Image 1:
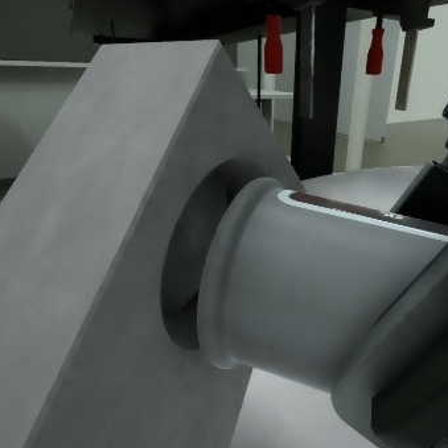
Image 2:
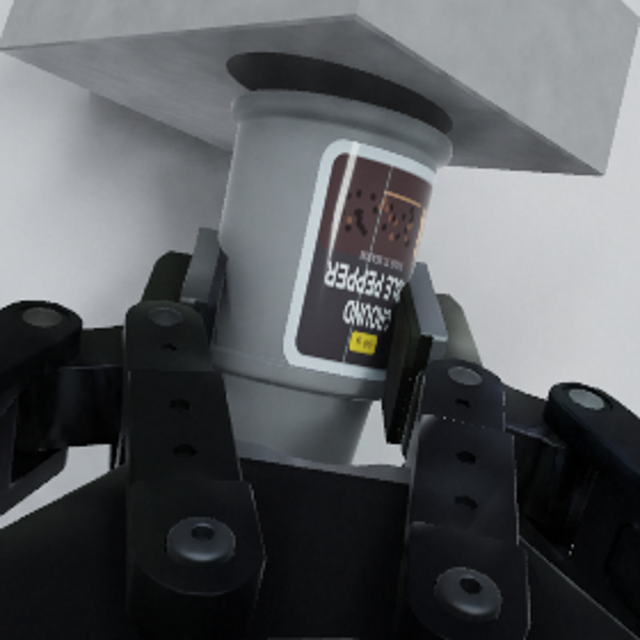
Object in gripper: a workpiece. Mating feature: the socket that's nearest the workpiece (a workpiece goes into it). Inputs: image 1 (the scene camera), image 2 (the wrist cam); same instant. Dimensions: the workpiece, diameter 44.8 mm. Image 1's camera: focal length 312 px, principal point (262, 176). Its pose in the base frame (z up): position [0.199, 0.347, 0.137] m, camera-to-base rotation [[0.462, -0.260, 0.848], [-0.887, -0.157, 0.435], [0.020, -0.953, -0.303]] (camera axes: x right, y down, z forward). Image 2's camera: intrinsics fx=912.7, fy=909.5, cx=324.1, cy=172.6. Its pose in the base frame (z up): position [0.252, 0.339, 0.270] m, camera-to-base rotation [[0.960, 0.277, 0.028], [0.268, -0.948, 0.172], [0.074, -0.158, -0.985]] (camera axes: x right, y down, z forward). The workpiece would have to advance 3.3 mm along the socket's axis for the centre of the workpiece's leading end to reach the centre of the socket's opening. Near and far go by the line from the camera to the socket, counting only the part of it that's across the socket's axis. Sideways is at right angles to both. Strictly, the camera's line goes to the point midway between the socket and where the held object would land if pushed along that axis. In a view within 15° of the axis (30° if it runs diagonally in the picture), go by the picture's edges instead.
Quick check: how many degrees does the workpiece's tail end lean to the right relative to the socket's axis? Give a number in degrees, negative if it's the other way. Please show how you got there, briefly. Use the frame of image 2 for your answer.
Leading end at (343, 122)
50 mm back along its center line: (287, 370)
If it were straight, that would be at (273, 367)
The difference has a component of 14.2 px to the right
At about 5.23 px/mm, that's 14.2 / 5.23 = 2.7 mm
Its tail end leans asin(2.7 / 50) = 3° that way, so its leading end points to the left
So: 3
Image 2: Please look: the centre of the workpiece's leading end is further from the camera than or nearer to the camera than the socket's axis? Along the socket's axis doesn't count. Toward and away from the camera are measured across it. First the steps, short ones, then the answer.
Image 2: leading end at (343, 122), socket at (338, 98)
Image 1: leading end at (246, 264), socket at (230, 250)
Let g be the gap along the axis, d the offset away from image 2's camera, and s the offset to the right in image 2
s ≈ 2.2 mm
In image 2 it looks 4.3 mm out along the axis: 0.97 g + 0.25 d = 4.3
In image 1 it looks 2.2 mm across the axis (down is positive): 0.8 d - 0.61 s = 2.2
Solving: g = 3.3 mm, d = 4.4 mm
So: Further
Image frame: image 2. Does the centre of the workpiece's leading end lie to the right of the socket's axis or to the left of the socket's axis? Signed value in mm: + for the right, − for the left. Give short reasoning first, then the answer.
Leading end at (343, 122), socket at (338, 98)
Gap along the axis ≈ 3.3 mm
Pushed straight in, it lands at (347, 107)
Its miss has a component of 11.1 px to the right
Scale that way ≈ 5.04 px/mm
Offset = 11.1 / 5.04 = 2.2 mm
So: 2.2
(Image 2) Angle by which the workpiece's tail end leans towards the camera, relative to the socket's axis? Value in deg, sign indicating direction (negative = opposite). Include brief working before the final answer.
If it were straight, the workpiece would be seen about 77° from end-on
It's seen about 78° from end-on
Its tail end leans 78 - 77 = 1° further from the camera, so its leading end points nearer to the camera
So: -1
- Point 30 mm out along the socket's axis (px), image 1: (354, 288)
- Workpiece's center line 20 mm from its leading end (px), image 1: (325, 288)
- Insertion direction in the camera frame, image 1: [-0.89, -0.16, 0.43]
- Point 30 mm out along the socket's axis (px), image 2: (296, 245)
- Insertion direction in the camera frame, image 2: [0.27, -0.95, 0.17]
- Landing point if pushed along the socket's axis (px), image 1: (235, 260)
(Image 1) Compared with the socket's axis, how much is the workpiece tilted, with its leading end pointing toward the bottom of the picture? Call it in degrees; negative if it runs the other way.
1
